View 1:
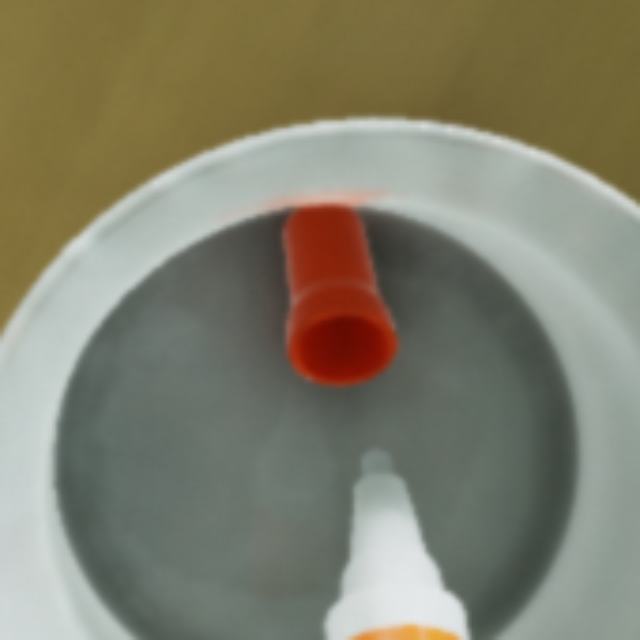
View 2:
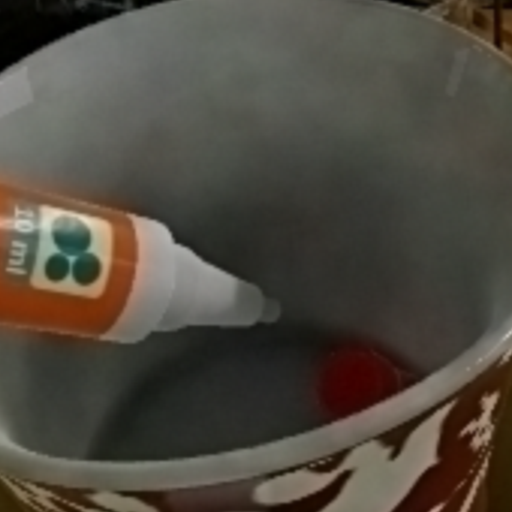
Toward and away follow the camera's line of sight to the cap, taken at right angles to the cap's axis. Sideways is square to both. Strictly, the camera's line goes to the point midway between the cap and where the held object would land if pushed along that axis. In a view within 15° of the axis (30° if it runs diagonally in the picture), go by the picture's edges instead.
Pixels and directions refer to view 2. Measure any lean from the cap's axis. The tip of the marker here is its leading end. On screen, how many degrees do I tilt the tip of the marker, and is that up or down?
5.4°, down
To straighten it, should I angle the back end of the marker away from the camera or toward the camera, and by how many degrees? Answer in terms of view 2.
Toward the camera, 3.6 degrees
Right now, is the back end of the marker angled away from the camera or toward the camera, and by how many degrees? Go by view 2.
Away from the camera, 3.6 degrees
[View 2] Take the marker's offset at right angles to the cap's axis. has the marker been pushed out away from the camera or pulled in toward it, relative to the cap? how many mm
pulled in toward the camera, 4.9 mm
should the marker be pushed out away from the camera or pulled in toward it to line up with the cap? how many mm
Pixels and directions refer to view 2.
pushed out away from the camera, 4.9 mm
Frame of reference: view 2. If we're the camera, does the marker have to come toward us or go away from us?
away from us
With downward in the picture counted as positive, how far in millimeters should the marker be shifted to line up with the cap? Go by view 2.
+7.5 mm
